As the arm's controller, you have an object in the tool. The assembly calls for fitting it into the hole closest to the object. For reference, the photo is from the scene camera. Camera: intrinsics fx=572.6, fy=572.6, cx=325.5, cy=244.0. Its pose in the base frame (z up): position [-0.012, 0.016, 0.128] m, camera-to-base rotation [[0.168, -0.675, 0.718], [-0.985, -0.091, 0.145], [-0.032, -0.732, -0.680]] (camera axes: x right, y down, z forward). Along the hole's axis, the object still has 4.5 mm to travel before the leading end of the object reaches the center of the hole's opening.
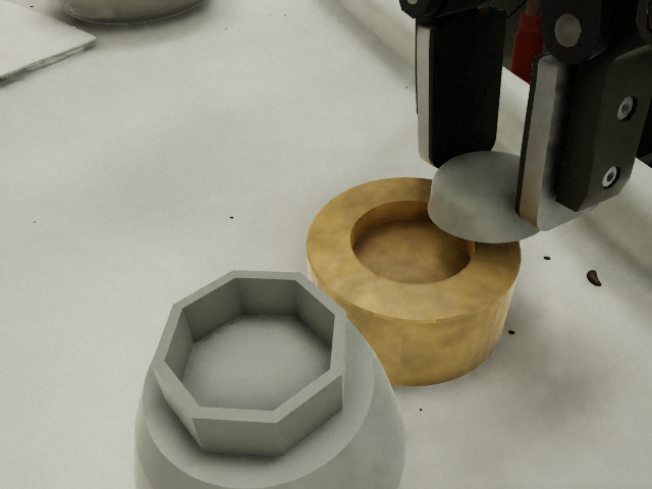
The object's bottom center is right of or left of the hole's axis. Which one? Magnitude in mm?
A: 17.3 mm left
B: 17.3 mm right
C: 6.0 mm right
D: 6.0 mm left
B
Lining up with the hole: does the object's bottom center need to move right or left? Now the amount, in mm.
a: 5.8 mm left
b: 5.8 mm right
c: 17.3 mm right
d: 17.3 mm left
d
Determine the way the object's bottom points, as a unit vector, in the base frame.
[-0.12, -0.07, -0.99]
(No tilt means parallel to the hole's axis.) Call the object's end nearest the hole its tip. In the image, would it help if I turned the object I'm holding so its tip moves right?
No
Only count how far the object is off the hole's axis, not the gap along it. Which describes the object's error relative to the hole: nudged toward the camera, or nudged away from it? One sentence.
It's nudged away from the camera.
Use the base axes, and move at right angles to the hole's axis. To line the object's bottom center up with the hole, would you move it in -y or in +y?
+y
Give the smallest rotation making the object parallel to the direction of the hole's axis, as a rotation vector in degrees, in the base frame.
[4, -7, 0]
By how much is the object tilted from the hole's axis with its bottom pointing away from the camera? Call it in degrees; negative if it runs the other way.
-6
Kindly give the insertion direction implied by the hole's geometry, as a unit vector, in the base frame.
[0.00, 0.00, -1.00]
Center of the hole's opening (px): x=411, y=239
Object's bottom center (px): x=487, y=208
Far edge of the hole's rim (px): x=419, y=201
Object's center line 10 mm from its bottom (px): x=490, y=173
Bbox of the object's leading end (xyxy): [427, 179, 550, 243]
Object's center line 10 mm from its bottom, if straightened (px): x=494, y=176
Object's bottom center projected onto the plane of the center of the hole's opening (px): x=484, y=222
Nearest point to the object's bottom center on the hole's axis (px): x=413, y=225
